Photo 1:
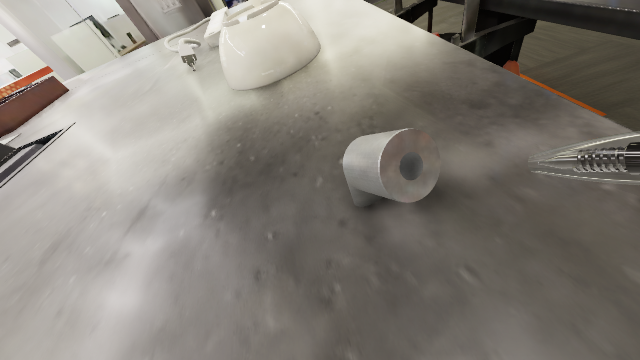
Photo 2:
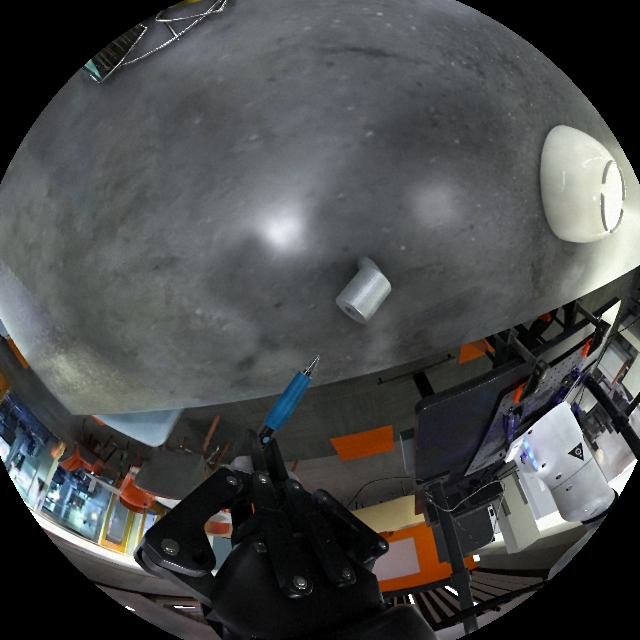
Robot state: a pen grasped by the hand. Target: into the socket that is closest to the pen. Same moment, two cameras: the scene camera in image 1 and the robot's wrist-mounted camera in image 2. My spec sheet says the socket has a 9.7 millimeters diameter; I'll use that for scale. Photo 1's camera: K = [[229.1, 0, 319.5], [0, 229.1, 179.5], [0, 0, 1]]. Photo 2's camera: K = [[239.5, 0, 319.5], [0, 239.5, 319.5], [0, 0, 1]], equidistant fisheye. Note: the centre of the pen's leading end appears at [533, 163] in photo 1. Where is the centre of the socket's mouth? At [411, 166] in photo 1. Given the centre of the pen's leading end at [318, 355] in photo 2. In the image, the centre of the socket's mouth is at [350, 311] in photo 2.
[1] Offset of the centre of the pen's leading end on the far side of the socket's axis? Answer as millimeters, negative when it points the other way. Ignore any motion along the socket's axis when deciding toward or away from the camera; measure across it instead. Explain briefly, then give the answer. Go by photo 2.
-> Photo 2: leading end at [318, 355], socket at [350, 311]
Photo 1: leading end at [533, 163], socket at [411, 166]
Let g be the gap along the axis, d the offset away from photo 2's camera, and s the offset to the right in photo 2
s ≈ 1.5 mm
In photo 2 it looks 33.4 mm out along the axis: 0.97 g + 0.26 d = 33.4
In photo 1 it looks 21.5 mm out along the axis: 0.64 g + 0.72 d + 0.27 s = 21.5
Solving: g = 34.9 mm, d = -1.7 mm
Answer: -1.7
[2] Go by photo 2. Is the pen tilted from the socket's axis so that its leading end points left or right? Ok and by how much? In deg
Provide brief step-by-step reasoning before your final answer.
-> Leading end at [318, 355]
50 mm back along its center line: [275, 420]
If it were straight, that would be at [268, 415]
The difference has a component of 8.5 px right
At about 1.59 px/mm, that's 8.5 / 1.59 = 5.3 mm
Its back end leans asin(5.3 / 50) = 6° that way, so its leading end points left
Answer: Left, 6°
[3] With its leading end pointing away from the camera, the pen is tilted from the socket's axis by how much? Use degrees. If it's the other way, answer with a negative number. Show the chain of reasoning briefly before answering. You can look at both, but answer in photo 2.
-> If it were straight, the pen would be seen about 88° from end-on
It's seen about 89° from end-on
Its back end leans 89 - 88 = 1° farther from the camera, so its leading end points closer to the camera
Answer: -1
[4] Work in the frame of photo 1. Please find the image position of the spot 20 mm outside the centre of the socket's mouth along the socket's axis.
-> [465, 169]
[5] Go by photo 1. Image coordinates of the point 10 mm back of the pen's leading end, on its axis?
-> [614, 159]
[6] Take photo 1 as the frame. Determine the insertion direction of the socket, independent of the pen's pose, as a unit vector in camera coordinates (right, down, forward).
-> [-0.31, -0.10, 0.95]
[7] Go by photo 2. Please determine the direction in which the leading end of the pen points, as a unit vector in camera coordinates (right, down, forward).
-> [0.55, -0.83, 0.15]
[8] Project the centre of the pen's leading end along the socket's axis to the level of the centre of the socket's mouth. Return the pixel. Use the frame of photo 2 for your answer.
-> [353, 312]
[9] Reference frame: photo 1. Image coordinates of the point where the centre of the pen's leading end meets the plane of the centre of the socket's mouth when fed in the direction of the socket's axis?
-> [409, 159]
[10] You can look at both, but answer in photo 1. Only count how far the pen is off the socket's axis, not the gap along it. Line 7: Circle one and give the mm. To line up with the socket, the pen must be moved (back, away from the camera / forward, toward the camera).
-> Back, away from the camera, 1.2 mm
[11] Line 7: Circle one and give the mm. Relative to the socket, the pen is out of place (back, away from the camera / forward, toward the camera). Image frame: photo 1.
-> Forward, toward the camera, 1.2 mm
